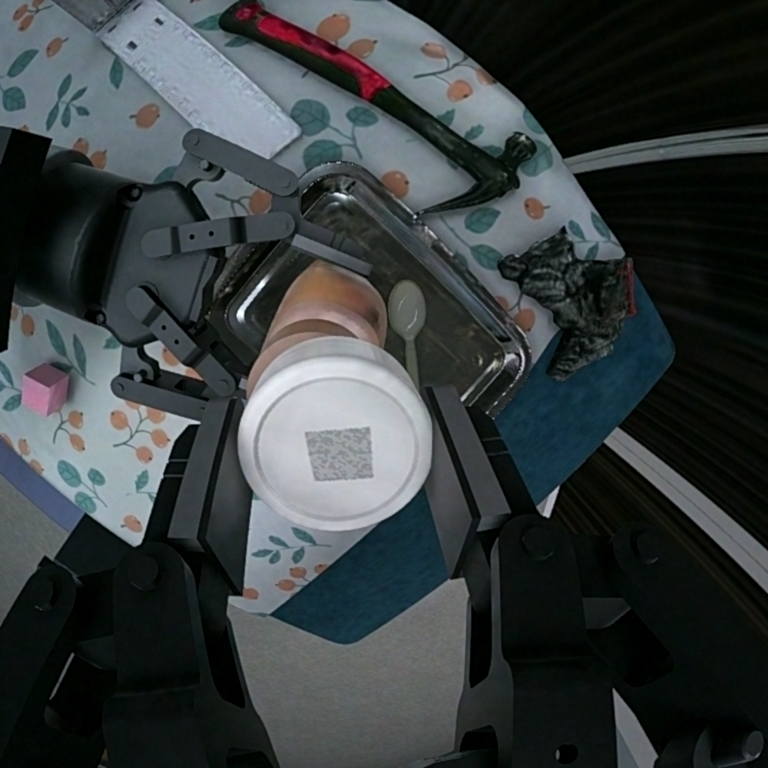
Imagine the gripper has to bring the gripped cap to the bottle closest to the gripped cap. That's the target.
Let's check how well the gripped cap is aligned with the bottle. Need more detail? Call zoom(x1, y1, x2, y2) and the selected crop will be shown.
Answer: zoom(140, 200, 480, 540)
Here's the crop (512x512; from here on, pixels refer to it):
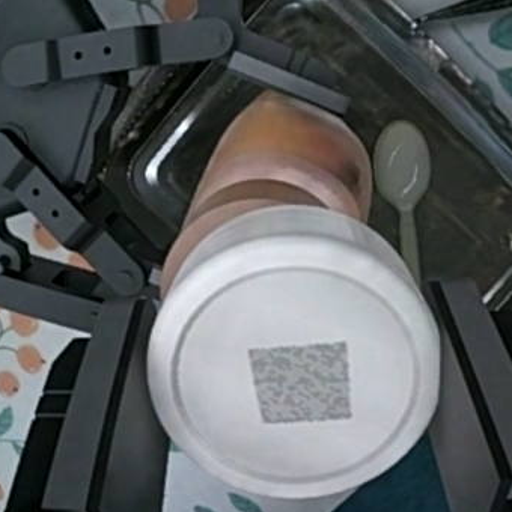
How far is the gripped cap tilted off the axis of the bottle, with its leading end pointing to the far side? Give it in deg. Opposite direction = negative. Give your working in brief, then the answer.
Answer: If it were straight, the gripped cap would be seen about 26° from end-on
It's seen about 24° from end-on
Its back end leans 26 - 24 = 2° to the near side, so its leading end points to the far side
Final answer: 2
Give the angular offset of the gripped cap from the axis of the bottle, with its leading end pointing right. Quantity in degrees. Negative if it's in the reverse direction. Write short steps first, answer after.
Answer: Leading end at (293, 330)
10 mm back along its center line: (294, 359)
If it were straight, that would be at (295, 360)
The difference has a component of 0.3 px left
At about 6.88 px/mm, that's 0.3 / 6.88 = 0.0 mm
Its back end leans asin(0.0 / 10) = 0° that way
Final answer: 0
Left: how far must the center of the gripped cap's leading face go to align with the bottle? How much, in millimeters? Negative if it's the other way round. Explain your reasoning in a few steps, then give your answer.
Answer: Leading end at (293, 330), bottle at (260, 299)
Gap along the axis ≈ 12.7 mm
Pushed straight on, it lands at (292, 300)
Its miss has a component of 31.9 px right
Scale that way ≈ 5.54 px/mm
Offset = 31.9 / 5.54 = 5.8 mm
Final answer: 5.8
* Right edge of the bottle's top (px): (363, 302)
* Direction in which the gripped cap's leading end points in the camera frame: [-0.13, -0.33, 0.94]
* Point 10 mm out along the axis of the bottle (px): (258, 322)
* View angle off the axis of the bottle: 23°
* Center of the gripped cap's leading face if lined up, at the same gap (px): (258, 329)
